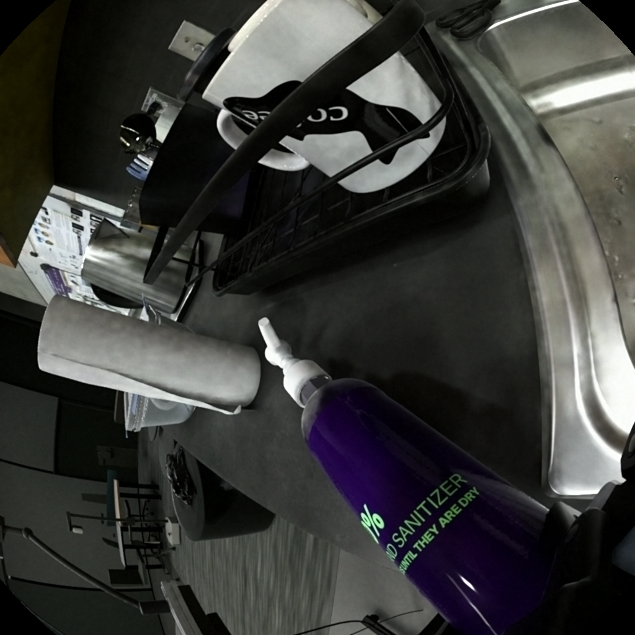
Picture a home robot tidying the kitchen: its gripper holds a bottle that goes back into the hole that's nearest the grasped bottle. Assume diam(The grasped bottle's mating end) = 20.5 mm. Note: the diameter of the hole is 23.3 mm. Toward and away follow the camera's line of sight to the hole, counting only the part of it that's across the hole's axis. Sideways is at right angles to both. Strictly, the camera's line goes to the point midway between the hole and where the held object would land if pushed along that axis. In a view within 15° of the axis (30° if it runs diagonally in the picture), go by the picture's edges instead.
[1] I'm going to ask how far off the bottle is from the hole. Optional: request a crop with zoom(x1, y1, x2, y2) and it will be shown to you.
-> zoom(270, 320, 410, 460)
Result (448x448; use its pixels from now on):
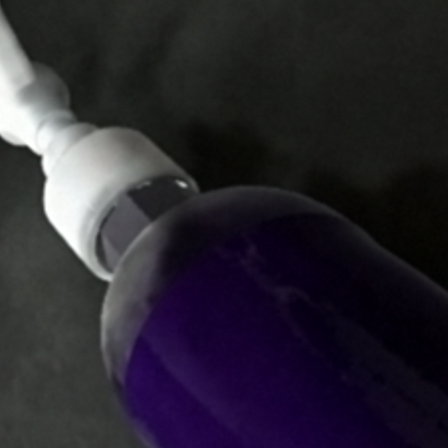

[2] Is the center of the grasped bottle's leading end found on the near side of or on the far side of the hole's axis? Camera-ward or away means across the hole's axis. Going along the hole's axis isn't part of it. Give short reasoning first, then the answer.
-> Leading end at [153, 229], hole at [146, 228]
Gap along the axis ≈ 6.0 mm
Pushed straight in, it lands at [136, 212]
Its miss has a component of 18.8 px to the near side
Scale that way ≈ 3.29 px/mm
Offset = 18.8 / 3.29 = 5.7 mm
So: Near side

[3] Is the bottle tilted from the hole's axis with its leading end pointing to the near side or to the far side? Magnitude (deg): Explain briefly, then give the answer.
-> If it were straight, the bottle would be seen about 51° from end-on
It's seen about 39° from end-on
Its back end leans 51 - 39 = 12° to the near side, so its leading end points to the far side
So: 12° to the far side
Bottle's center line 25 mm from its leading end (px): [217, 297]
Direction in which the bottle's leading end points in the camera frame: [-0.43, -0.25, 0.87]
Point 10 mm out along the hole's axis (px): [174, 257]
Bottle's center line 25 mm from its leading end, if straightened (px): [232, 308]
